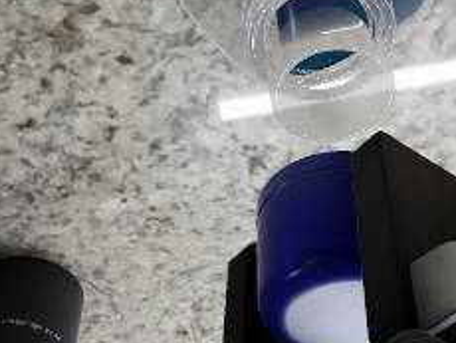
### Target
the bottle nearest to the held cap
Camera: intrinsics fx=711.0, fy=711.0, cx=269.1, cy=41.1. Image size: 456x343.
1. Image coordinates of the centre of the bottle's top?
(333, 94)
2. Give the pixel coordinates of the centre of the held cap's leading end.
(337, 208)
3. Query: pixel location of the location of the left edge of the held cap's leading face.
(258, 220)
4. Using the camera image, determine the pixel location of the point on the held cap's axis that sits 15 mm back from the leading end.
(345, 275)
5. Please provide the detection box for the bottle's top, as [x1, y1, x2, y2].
[270, 42, 395, 142]
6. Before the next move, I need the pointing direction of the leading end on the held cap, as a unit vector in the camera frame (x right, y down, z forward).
[-0.01, -0.58, 0.82]
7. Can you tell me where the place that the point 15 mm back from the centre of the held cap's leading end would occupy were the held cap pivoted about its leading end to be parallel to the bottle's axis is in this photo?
(350, 274)
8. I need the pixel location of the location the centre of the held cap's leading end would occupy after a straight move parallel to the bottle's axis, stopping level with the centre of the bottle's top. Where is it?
(325, 145)
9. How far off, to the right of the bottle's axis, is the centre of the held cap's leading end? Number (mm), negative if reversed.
-4
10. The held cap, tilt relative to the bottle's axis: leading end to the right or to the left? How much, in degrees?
3.6 degrees right
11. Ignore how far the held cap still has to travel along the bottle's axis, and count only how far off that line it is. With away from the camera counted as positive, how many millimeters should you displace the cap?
-13 mm
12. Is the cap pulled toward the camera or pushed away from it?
pushed
